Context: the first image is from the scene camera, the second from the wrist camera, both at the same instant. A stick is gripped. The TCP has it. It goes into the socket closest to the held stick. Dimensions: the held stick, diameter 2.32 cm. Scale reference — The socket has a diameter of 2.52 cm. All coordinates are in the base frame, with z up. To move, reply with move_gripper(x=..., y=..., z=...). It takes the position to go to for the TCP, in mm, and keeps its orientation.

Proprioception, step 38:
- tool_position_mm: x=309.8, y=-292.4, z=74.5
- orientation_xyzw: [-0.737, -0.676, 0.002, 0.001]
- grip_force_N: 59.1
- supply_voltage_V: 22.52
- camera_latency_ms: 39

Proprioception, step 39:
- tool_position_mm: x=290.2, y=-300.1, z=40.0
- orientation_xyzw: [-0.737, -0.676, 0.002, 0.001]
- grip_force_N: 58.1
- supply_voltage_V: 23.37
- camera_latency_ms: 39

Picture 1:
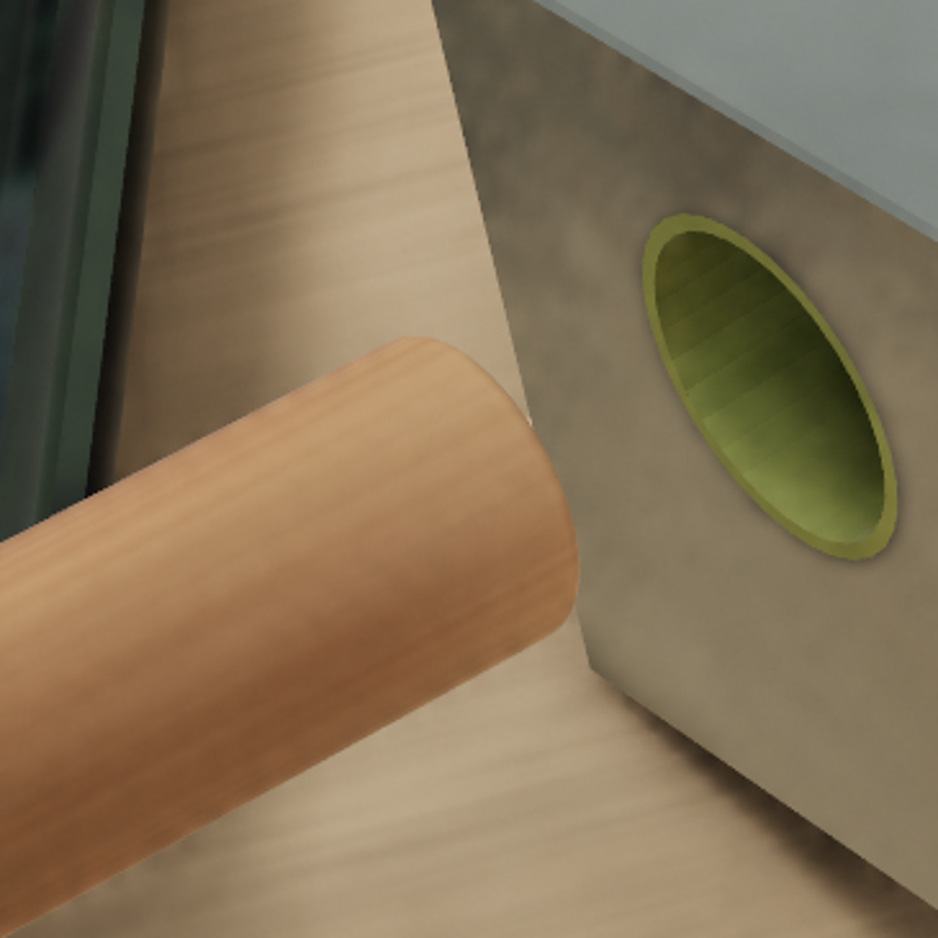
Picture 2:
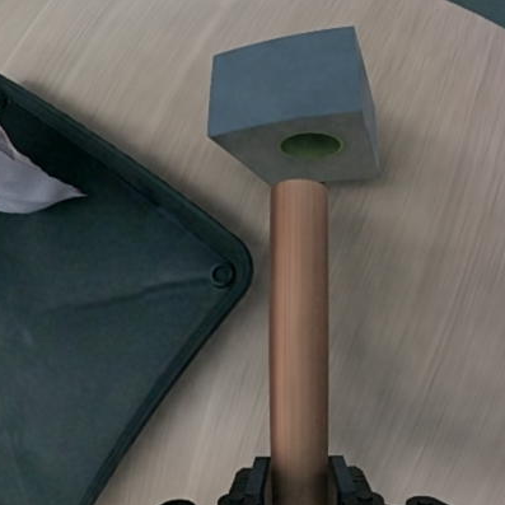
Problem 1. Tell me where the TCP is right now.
x=290.2, y=-300.1, z=40.0
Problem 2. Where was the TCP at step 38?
x=309.8, y=-292.4, z=74.5
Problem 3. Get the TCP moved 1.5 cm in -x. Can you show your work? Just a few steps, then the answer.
Now at x=290.2, y=-300.1, z=40.0
Move by x=-15.0, y=0.0, z=0.0
x: 290.2 - 15.0 = 275.2
y: -300.1 + 0.0 = -300.1
z: 40.0 + 0.0 = 40.0
Answer: move_gripper(x=275.2, y=-300.1, z=40.0)
